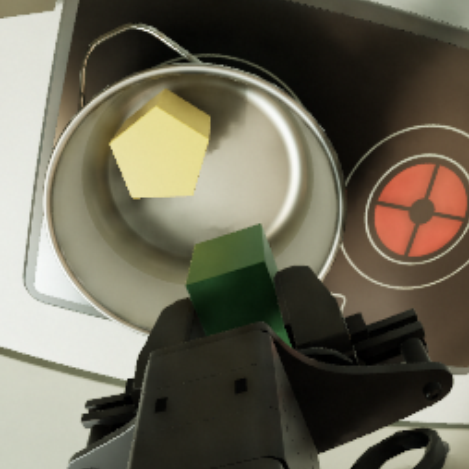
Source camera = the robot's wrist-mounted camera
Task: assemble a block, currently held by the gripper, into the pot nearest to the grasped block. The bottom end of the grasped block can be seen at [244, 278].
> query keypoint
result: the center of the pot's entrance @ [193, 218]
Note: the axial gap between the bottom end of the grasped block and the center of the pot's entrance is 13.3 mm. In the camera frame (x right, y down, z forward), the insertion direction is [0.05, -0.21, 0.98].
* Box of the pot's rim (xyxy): [50, 71, 339, 338]
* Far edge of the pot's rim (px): [194, 338]
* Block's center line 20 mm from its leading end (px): [244, 302]
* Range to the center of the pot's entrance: 21.9 cm
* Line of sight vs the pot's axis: 23°
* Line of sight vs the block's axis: 25°
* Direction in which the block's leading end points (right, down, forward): [0.09, -0.13, 0.99]
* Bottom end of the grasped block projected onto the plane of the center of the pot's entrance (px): [243, 262]

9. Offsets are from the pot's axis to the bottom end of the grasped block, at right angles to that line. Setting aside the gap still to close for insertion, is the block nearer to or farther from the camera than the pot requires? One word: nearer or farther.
farther

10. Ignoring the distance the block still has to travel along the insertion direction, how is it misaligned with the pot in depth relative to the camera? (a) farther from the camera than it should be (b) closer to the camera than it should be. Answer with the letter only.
a

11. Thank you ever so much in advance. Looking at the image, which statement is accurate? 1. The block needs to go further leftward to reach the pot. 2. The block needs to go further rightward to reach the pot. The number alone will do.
1

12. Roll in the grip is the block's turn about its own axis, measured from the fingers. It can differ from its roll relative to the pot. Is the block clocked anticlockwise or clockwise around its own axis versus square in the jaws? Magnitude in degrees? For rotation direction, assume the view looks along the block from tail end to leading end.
0°

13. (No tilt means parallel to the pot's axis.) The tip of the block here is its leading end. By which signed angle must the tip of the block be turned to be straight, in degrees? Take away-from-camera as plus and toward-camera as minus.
-5°

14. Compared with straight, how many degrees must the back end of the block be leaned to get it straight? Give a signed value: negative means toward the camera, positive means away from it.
+5°

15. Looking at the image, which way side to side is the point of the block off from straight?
Right
